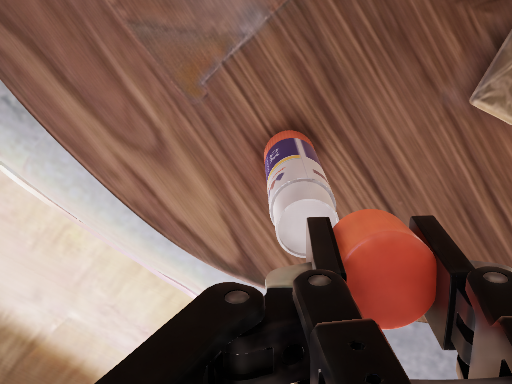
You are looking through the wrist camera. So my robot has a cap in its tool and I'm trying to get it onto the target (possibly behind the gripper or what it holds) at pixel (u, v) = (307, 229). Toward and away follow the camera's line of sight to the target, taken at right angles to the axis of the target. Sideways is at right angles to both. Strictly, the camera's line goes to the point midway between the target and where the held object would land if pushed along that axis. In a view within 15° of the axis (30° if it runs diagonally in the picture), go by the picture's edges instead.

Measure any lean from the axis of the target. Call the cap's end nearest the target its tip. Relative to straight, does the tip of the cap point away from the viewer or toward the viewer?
away

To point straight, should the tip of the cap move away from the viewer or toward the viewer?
toward

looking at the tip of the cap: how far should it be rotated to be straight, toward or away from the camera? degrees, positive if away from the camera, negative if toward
-9°

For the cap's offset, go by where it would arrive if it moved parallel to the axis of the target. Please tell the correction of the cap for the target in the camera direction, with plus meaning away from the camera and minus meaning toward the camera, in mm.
+3.6 mm

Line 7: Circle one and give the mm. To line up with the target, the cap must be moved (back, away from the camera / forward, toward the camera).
Back, away from the camera, 3.6 mm

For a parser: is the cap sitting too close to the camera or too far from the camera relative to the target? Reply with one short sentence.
It is too close to the camera.

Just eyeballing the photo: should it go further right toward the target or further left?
It should go further left.

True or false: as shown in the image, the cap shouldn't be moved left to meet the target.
False

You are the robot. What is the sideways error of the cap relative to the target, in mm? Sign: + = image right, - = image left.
+16.2 mm
